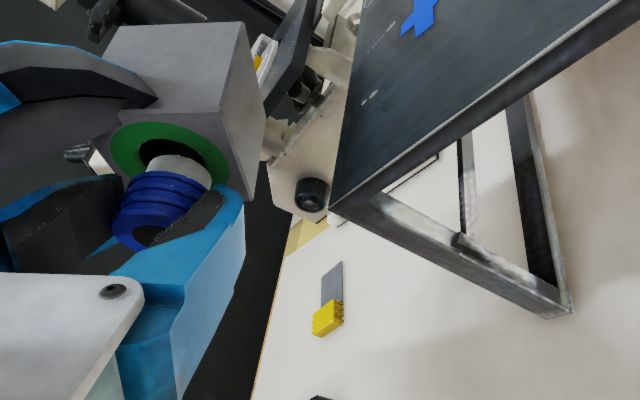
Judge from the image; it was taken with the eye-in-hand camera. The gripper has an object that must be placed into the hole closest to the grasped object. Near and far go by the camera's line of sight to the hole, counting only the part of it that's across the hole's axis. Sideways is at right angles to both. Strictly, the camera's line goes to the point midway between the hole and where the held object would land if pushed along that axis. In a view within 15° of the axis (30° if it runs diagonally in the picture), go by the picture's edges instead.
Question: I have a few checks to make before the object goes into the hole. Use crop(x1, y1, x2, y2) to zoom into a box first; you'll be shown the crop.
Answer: crop(90, 110, 250, 270)
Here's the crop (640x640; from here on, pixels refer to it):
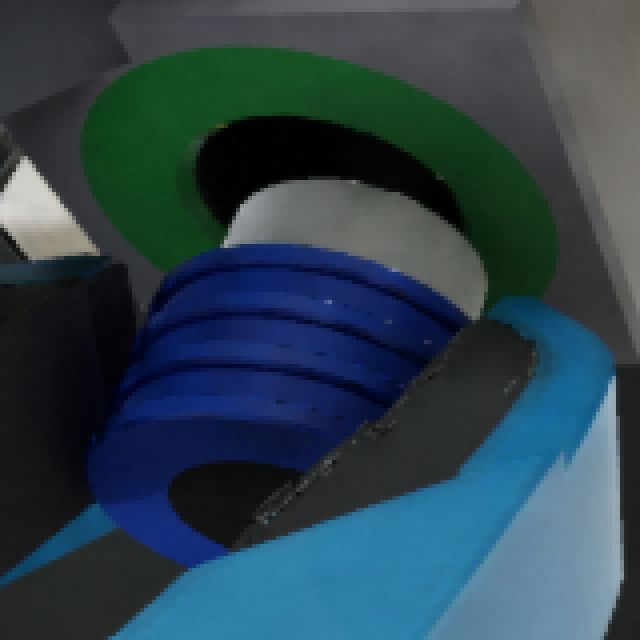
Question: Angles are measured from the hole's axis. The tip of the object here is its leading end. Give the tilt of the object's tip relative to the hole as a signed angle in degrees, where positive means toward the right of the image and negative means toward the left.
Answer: +2°
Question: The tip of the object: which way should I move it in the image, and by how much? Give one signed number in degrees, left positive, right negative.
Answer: 2°
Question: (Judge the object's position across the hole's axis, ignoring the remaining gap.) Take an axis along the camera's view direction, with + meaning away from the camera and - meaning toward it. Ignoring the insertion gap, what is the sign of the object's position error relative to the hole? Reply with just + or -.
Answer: +
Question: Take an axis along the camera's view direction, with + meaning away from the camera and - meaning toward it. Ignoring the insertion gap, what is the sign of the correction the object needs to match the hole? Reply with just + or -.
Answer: -
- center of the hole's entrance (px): (326, 214)
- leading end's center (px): (363, 257)
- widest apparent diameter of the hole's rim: 292 px
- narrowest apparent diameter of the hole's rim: 164 px
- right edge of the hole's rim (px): (462, 254)
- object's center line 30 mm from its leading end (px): (299, 451)
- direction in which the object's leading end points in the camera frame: [0.05, -0.81, 0.59]
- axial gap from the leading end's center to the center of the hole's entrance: 1.3 mm
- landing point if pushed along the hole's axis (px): (365, 249)
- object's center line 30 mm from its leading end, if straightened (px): (306, 453)
